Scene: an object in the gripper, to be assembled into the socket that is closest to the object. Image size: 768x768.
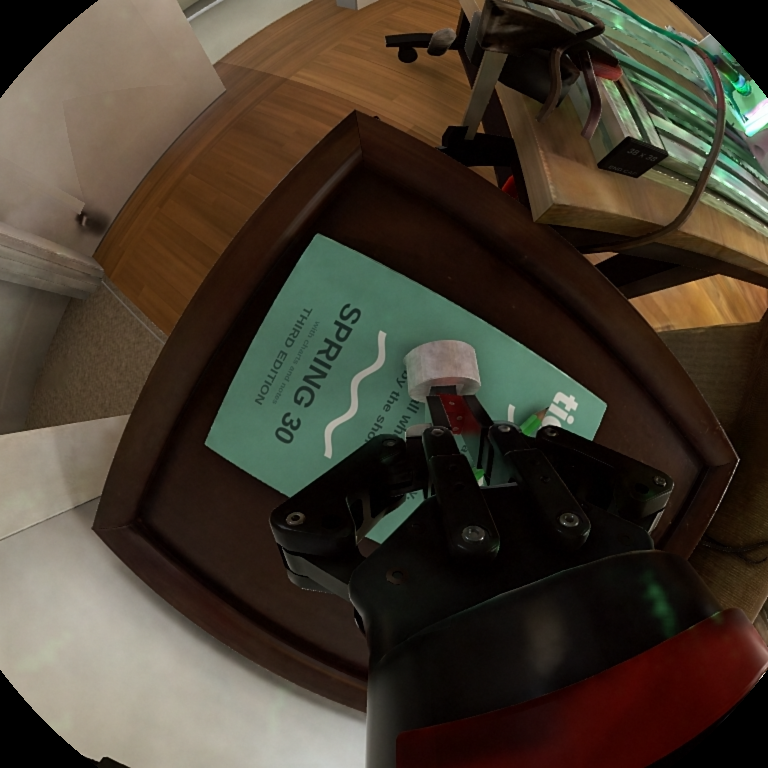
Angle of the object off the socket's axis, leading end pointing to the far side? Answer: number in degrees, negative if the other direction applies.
31

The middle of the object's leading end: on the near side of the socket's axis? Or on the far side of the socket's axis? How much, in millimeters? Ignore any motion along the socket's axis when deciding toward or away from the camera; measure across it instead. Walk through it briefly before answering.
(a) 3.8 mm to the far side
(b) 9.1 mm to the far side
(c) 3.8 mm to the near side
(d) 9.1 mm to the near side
Leading end at (446, 404), socket at (444, 391)
Gap along the axis ≈ 4.3 mm
Pushed straight in, it lands at (445, 397)
Its miss has a component of 5.9 px to the far side
Scale that way ≈ 0.65 px/mm
Offset = 5.9 / 0.65 = 9.1 mm
Answer: b

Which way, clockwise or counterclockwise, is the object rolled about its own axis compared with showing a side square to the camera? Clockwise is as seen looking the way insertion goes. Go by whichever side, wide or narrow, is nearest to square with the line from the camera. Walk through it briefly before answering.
Across its leading end, its midline runs from (432, 403) to (459, 406)
Square to the camera, that would run from (432, 408) to (459, 401)
So it's rolled about 25° clockwise
Answer: clockwise

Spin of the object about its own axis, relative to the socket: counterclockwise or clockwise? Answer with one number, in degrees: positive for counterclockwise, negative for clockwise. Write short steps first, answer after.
Across its leading end, its midline runs from (432, 403) to (459, 406)
Matched to the socket, that would run from (432, 405) to (459, 404)
So it's rolled about 11° clockwise
Answer: -11

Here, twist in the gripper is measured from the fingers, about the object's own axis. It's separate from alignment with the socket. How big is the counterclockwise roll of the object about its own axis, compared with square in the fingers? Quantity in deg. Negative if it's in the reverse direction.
-10
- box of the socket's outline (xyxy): [428, 384, 462, 397]
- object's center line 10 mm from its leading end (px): (449, 417)
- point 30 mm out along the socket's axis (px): (451, 449)
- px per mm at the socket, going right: 1.9
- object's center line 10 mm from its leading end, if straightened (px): (448, 422)
